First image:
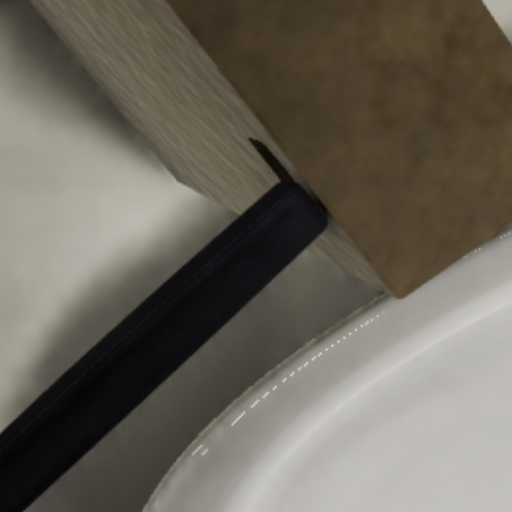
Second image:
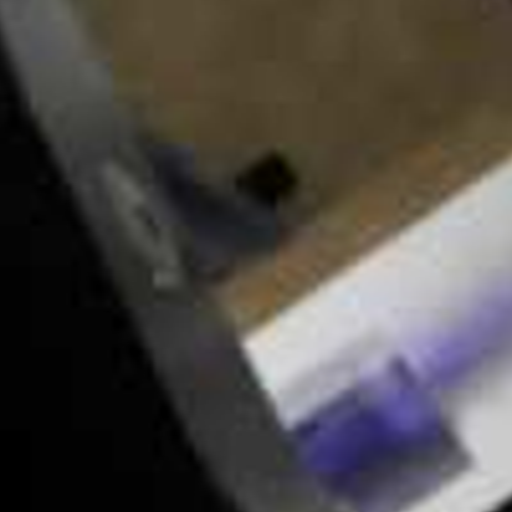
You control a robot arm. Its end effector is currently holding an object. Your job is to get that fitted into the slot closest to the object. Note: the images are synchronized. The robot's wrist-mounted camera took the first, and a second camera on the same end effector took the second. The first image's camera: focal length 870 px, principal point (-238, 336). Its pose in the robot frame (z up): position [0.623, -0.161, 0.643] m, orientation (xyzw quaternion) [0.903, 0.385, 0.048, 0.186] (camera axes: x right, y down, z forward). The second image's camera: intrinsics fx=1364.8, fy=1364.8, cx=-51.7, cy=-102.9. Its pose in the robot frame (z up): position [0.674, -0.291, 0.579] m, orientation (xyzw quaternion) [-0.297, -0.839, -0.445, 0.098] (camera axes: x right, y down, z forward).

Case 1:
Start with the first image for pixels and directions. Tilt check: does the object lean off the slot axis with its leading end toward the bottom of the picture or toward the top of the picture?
Up
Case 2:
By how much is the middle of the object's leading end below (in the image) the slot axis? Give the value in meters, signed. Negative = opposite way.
0.005
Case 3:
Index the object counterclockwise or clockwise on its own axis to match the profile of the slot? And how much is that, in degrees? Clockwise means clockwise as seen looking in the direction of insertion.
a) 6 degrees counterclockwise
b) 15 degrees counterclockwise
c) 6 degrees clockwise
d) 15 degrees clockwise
b
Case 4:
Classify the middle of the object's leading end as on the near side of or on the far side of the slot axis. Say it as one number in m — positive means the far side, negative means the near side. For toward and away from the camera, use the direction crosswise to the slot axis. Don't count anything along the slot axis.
-0.004
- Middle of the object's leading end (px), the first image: (311, 198)
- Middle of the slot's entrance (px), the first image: (281, 172)
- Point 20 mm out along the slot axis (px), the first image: (152, 272)
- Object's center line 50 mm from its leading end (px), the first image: (25, 462)
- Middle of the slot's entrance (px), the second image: (249, 195)
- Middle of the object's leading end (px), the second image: (255, 247)
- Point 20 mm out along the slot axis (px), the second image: (204, 148)
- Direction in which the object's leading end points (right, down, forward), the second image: [0.48, 0.34, 0.81]
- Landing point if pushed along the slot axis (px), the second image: (256, 247)
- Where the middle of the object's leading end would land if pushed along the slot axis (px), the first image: (314, 196)
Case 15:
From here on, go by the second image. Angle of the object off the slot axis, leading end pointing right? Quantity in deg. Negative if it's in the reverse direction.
4
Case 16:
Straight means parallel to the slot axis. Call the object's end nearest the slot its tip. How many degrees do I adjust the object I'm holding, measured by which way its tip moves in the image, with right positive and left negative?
-4°
